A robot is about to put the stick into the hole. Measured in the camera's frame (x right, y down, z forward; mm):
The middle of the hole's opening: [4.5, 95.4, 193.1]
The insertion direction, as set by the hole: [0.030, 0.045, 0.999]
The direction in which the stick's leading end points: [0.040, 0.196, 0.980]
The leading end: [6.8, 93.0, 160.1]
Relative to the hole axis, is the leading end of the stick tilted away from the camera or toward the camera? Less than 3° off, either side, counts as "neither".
away
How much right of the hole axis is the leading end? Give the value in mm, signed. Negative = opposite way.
3.3
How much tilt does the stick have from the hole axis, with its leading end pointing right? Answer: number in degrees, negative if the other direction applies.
0.5
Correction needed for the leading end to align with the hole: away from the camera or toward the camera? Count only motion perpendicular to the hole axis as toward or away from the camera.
away
